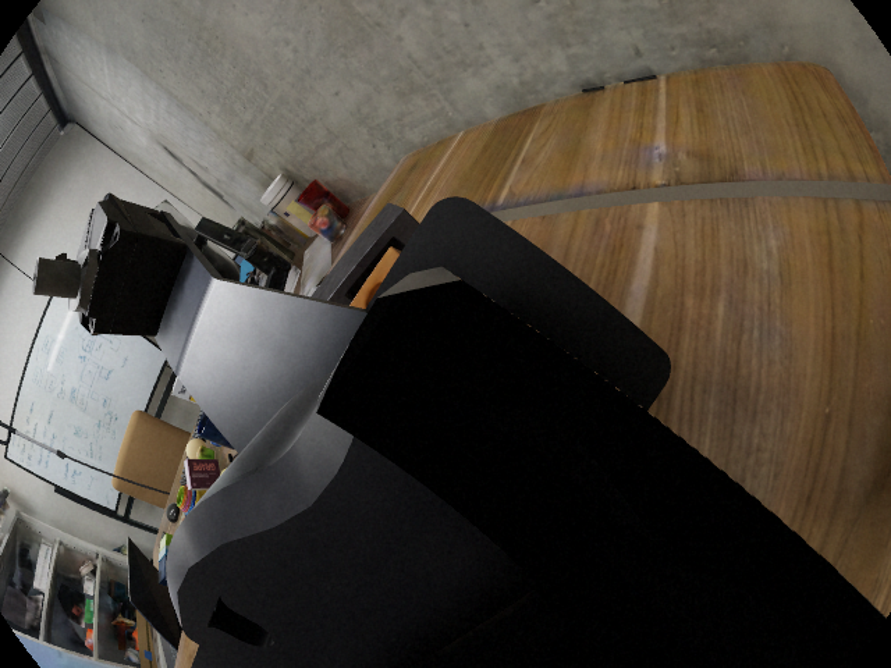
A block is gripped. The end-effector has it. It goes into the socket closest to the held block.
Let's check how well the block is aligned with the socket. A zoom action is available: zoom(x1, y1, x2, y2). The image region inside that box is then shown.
zoom(290, 190, 460, 360)
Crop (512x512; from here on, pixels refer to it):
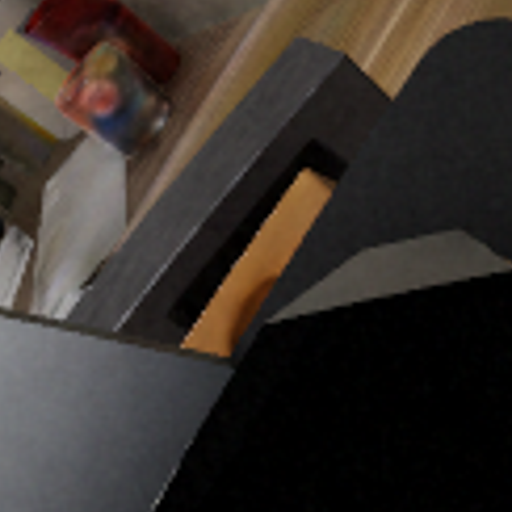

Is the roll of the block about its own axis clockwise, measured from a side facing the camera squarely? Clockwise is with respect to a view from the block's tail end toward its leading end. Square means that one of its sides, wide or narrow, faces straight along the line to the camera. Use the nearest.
No

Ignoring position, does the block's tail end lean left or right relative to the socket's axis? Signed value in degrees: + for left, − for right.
+2

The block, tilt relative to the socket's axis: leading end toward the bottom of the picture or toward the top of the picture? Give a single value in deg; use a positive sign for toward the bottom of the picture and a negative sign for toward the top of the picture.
-5

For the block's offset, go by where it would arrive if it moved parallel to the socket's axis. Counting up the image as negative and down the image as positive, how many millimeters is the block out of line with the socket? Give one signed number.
-3.6 mm

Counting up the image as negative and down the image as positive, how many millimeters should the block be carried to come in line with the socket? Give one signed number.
+3.6 mm

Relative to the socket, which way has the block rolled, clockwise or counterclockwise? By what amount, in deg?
Counterclockwise, 8°

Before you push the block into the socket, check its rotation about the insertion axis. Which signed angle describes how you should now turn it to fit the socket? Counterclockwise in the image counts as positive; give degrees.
-8°

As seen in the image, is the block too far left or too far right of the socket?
Too far left

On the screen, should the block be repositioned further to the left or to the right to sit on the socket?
It should be repositioned further to the right.

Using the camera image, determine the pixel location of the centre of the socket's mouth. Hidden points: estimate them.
(292, 263)

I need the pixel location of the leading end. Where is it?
(292, 285)

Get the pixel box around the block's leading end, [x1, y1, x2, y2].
[174, 158, 408, 401]

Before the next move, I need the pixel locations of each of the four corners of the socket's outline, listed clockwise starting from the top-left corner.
(319, 129), (414, 216), (269, 390), (164, 316)

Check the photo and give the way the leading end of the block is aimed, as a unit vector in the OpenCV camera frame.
[-0.44, -0.52, 0.73]

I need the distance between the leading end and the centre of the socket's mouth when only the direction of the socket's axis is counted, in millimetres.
22.4 mm

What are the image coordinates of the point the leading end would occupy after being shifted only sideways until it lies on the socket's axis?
(325, 294)

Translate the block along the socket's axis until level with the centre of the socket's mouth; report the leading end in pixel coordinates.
(261, 255)
